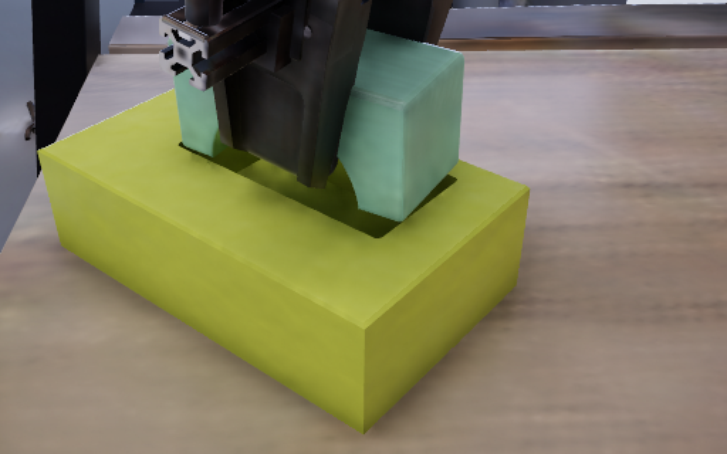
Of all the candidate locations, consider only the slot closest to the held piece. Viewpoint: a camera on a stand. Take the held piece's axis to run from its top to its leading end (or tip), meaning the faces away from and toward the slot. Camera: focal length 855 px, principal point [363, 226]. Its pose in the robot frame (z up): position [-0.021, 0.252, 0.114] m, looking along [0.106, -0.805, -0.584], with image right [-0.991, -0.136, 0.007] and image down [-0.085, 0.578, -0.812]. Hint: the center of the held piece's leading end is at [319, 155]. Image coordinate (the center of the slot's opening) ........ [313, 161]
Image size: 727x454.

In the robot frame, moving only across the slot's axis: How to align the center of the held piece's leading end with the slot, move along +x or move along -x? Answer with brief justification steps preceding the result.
Move right ≈ -1.3 mm, along [-0.98, -0.20, 0.00]
Move to the far side ≈ 1.5 mm, along [0.20, -0.98, 0.00]
x: -1.3 × -0.98 + 1.5 × 0.2 = 1.6 mm
Final answer: +x
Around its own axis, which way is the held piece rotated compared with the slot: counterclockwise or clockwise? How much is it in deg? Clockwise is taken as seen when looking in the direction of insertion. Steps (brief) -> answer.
Across its leading end, its midline runs from [218, 121] to [432, 193]
Matched to the slot, that would run from [229, 115] to [423, 201]
So it's rolled about 8° counterclockwise
Final answer: 8 degrees counterclockwise
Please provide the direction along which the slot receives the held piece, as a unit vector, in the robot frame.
[0.00, 0.00, -1.00]
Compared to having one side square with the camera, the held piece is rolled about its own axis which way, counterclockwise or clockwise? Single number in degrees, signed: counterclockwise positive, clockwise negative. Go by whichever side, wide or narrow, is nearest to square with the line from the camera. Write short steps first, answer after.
Across its leading end, its midline runs from [218, 121] to [432, 193]
Square to the camera, that would run from [190, 158] to [445, 151]
So it's rolled about 34° clockwise
Final answer: -34
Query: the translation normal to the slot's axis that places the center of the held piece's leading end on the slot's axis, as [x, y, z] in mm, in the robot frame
[1.6, -1.2, 0.0]
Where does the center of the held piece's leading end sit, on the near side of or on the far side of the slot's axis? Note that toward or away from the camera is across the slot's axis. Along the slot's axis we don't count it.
near side
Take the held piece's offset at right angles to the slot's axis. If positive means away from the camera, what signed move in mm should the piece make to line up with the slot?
+1.5 mm
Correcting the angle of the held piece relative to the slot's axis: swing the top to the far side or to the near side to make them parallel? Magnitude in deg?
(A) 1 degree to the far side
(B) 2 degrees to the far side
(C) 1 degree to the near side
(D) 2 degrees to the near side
B
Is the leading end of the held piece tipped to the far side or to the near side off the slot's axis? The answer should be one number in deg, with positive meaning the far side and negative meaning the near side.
+2
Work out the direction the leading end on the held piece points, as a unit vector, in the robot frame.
[0.00, -0.03, -1.00]
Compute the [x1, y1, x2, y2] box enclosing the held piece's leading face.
[181, 98, 460, 226]
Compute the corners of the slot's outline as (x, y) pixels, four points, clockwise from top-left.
[175, 144], [264, 99], [460, 178], [378, 240]
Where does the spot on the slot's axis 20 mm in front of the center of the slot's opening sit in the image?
[311, 87]
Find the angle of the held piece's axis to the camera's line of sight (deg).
58
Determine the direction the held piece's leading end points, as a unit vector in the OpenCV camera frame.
[-0.01, 0.80, 0.61]
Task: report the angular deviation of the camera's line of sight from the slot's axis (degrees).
59
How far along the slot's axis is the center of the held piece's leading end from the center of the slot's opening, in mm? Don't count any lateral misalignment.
2.6 mm
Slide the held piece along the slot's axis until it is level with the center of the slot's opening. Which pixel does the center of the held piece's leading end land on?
[319, 164]
